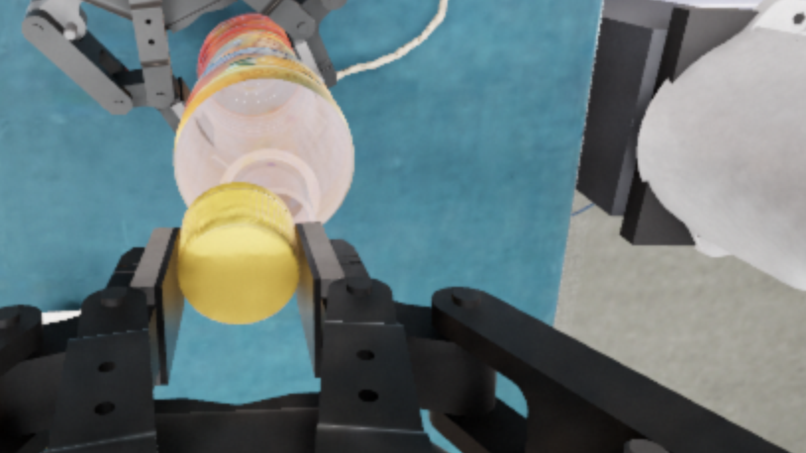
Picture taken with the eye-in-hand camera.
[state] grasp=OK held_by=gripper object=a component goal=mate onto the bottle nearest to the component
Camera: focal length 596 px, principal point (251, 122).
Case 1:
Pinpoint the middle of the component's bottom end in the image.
(237, 233)

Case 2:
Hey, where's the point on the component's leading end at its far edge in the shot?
(240, 281)

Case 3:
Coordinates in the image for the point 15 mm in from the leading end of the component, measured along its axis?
(238, 263)

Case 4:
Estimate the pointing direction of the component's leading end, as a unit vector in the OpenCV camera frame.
[-0.04, -0.33, 0.94]

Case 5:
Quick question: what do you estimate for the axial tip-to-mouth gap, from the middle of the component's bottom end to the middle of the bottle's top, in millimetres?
7

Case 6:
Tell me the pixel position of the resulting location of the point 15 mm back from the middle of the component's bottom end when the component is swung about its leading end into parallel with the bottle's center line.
(237, 262)

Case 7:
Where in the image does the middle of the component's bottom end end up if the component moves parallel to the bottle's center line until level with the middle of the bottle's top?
(238, 220)

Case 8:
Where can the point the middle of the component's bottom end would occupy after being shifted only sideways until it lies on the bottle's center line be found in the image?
(273, 240)

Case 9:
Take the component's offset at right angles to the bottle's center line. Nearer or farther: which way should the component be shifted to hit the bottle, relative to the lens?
Farther

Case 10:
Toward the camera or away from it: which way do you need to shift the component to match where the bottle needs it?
Away
